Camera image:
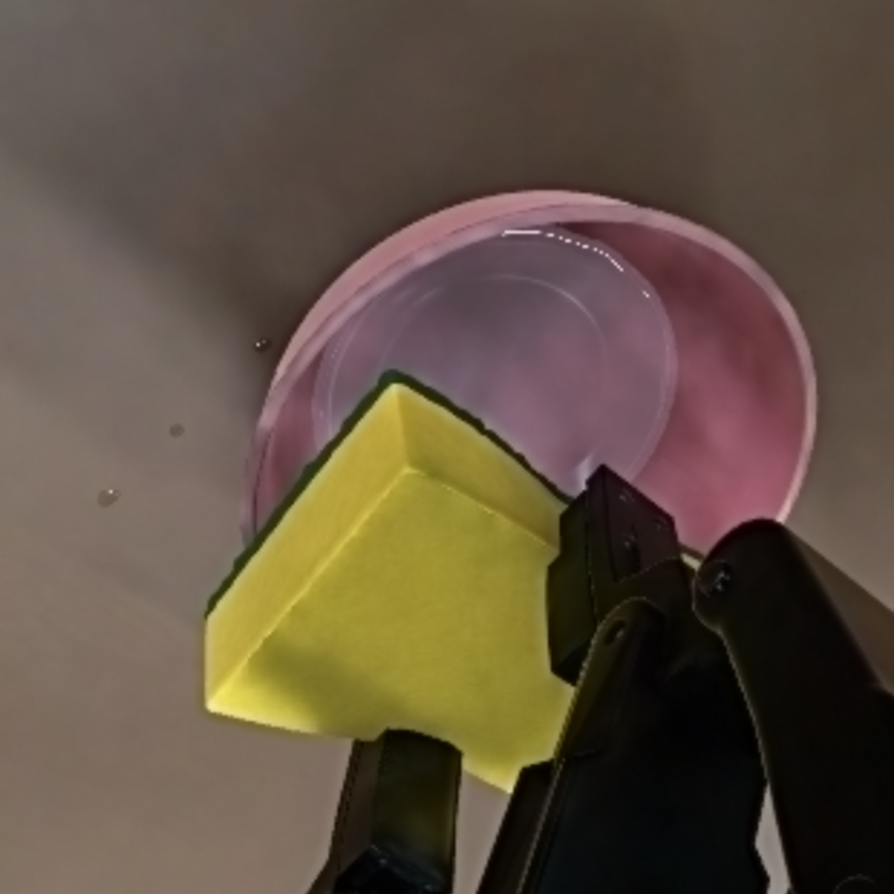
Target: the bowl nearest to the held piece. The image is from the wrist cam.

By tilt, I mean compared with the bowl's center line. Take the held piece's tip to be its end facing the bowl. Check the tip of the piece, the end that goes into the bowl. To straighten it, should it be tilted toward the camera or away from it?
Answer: Away from it

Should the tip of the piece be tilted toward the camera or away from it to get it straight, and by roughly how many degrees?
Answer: Away from the camera, 3°

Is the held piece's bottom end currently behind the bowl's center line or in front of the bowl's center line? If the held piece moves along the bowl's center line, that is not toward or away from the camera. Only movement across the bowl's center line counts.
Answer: behind

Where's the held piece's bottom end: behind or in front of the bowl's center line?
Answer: behind
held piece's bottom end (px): (482, 577)
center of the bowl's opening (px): (545, 504)
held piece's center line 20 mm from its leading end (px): (500, 643)
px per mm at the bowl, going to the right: 4.3
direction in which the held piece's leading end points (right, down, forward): [-0.21, -0.69, 0.69]
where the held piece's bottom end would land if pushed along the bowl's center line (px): (471, 547)
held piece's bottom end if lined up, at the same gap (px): (558, 533)
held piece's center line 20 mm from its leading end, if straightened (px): (503, 638)
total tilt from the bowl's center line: 4°
